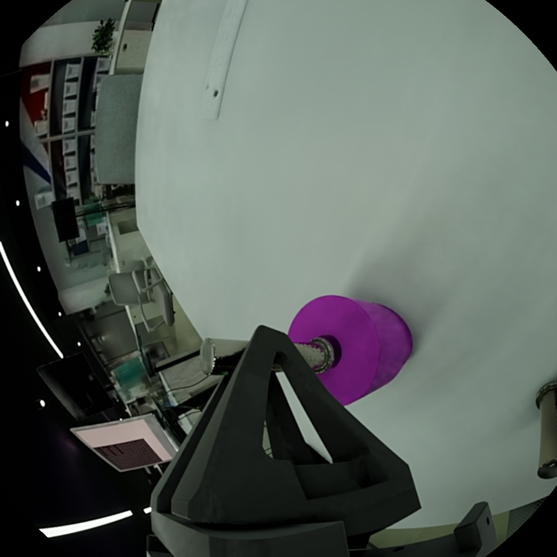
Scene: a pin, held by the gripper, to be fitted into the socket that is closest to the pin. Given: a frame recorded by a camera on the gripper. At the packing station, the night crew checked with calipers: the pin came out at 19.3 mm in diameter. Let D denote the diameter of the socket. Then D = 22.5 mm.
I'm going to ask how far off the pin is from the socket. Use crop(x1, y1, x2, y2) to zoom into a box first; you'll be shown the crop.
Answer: crop(150, 210, 400, 460)
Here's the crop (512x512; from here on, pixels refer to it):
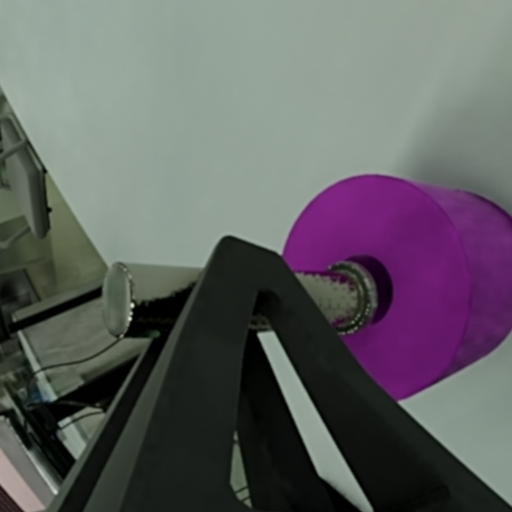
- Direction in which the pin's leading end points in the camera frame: [0.76, 0.19, 0.62]
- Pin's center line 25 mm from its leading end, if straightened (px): (283, 305)
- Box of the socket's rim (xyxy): [331, 254, 392, 327]
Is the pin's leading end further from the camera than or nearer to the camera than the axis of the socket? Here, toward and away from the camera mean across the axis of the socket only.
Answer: Nearer
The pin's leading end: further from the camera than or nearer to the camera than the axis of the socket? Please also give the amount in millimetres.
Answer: 8 mm nearer
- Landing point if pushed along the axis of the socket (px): (384, 293)
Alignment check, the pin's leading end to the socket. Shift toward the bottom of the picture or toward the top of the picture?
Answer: Up
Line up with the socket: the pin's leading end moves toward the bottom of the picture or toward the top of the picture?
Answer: Up
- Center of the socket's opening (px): (360, 290)
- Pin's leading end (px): (349, 297)
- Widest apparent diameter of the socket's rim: 73 px
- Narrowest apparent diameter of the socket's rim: 61 px
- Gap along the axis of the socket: 18 mm
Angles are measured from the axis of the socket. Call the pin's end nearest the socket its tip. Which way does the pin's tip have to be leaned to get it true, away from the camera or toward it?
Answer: Away
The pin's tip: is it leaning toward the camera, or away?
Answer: toward
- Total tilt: 4 deg
